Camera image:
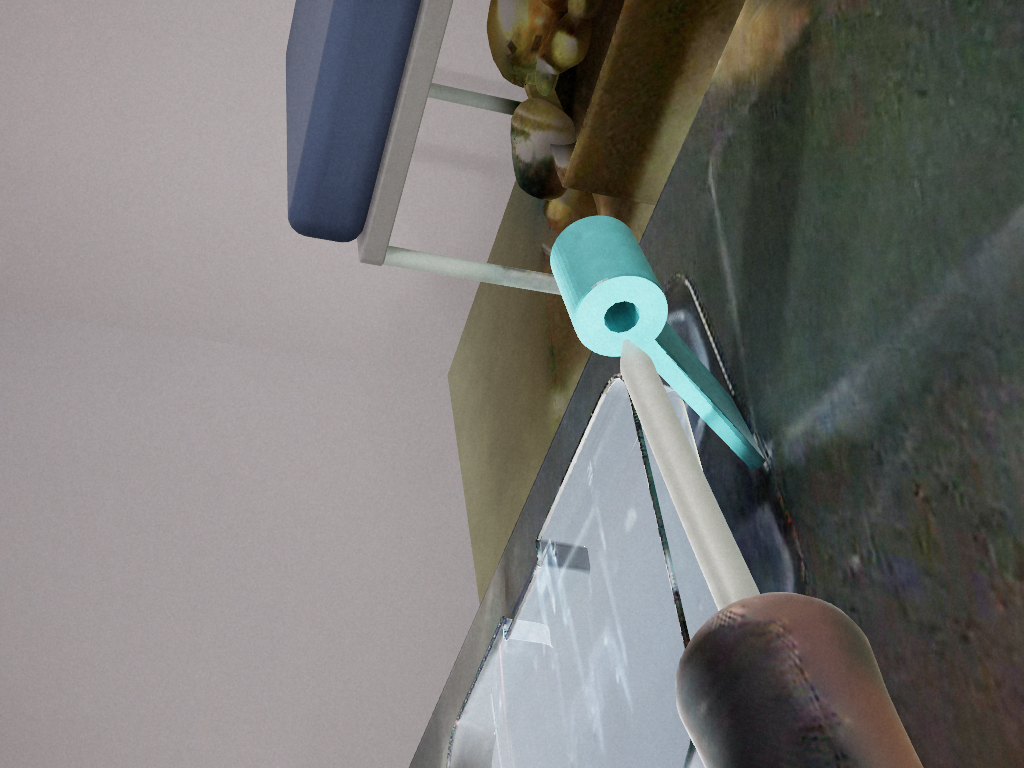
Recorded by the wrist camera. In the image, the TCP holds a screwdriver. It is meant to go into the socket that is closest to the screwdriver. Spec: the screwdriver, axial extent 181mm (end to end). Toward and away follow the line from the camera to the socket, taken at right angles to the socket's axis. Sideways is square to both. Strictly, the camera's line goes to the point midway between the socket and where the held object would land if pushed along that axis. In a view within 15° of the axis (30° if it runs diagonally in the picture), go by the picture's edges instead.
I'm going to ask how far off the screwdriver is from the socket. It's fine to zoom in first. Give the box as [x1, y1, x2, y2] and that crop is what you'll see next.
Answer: [530, 210, 750, 430]
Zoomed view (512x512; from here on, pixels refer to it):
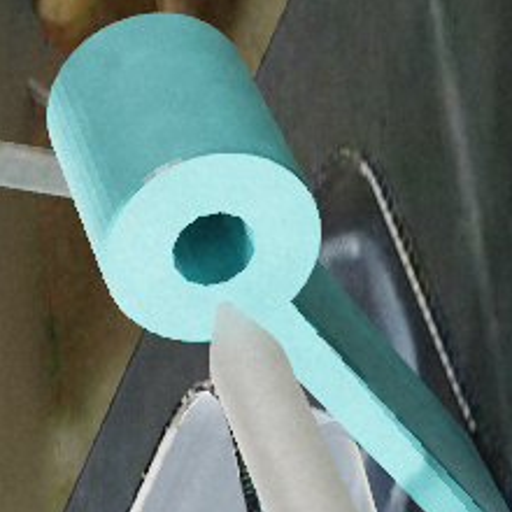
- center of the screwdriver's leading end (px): [224, 310]
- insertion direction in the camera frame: [-0.16, -0.57, 0.81]
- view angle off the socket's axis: 35 degrees
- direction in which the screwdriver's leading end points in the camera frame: [-0.12, -0.51, 0.85]
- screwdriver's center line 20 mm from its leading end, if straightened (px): [295, 469]
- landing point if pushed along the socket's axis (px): [185, 222]

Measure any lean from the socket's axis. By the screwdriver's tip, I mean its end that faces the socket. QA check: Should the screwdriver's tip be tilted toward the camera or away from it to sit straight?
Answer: The tip should be tilted 5° toward the camera.

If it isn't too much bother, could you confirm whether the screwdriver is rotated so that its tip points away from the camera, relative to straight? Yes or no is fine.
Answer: Yes

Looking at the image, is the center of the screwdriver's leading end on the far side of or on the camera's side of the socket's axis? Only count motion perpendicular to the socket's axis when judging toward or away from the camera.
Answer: camera's side

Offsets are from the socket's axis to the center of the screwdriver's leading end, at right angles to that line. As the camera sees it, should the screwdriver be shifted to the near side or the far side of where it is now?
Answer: the far side
